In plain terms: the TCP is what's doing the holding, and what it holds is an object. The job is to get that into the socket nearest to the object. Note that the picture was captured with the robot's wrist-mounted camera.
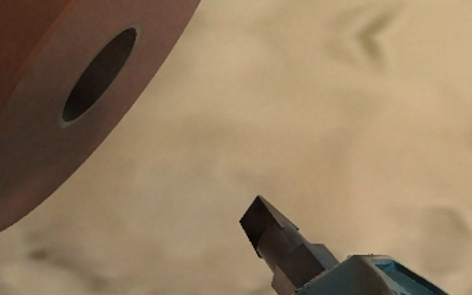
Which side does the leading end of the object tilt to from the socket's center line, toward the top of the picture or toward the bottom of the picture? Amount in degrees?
10.2 deg up

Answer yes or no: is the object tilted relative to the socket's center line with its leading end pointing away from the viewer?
yes

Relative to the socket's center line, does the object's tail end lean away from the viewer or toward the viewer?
toward
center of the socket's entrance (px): (99, 75)
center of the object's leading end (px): (249, 208)

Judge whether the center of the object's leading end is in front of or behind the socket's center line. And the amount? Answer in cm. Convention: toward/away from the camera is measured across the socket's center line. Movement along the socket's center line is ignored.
0.1 cm in front
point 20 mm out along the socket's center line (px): (233, 179)
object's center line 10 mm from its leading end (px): (299, 268)
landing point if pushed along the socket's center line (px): (90, 84)
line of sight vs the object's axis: 58.6 deg
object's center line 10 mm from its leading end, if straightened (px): (319, 262)
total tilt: 28.7 deg
